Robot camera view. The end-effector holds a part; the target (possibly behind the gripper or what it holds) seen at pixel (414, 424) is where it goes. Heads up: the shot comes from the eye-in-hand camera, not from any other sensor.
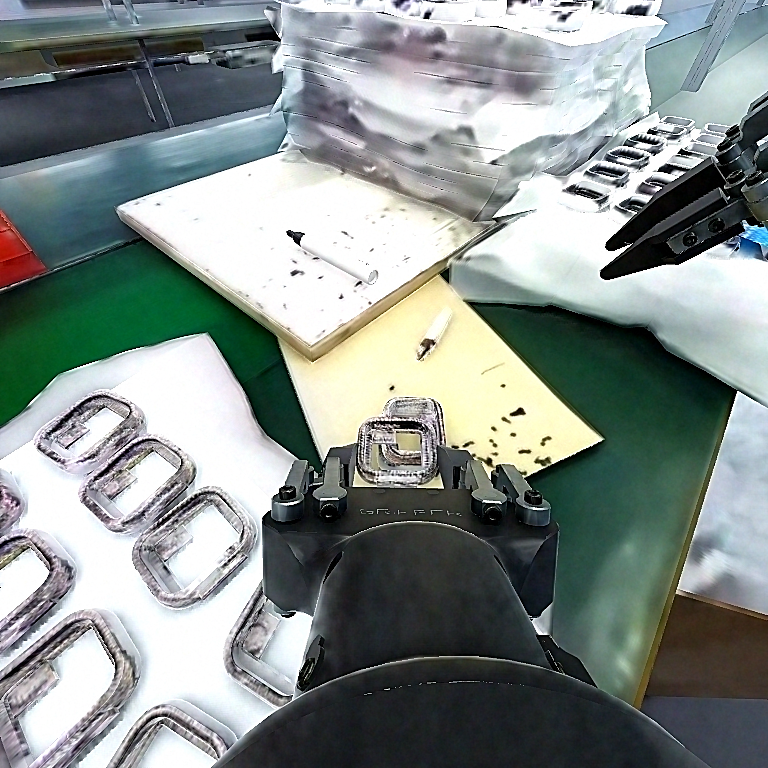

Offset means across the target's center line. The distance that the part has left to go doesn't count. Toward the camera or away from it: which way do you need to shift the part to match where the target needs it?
Away
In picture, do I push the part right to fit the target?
Yes
